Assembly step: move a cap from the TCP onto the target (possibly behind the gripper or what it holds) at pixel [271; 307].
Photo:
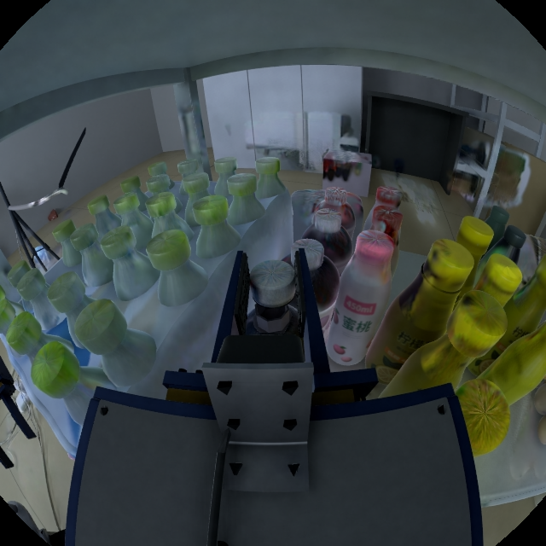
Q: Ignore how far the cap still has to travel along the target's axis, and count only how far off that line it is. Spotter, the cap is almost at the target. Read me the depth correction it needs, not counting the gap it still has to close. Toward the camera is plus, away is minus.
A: +4.8 mm
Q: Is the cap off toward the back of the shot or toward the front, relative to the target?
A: Toward the back
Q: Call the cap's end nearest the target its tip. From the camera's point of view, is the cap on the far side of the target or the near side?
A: The far side
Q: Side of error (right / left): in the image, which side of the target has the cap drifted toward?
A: Right
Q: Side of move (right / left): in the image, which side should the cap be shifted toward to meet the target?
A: Left
